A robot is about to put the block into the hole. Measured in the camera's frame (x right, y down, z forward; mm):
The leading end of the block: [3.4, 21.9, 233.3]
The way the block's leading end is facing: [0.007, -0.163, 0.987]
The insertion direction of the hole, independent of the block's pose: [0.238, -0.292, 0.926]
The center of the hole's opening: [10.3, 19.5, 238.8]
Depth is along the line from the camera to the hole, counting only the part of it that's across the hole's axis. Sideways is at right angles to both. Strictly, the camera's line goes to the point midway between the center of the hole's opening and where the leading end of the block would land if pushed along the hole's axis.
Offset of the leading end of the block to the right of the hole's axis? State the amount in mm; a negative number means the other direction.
-4.5

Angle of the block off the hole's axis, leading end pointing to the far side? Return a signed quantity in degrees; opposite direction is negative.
+13

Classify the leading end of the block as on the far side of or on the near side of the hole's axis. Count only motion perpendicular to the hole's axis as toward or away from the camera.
far side

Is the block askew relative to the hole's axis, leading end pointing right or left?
left
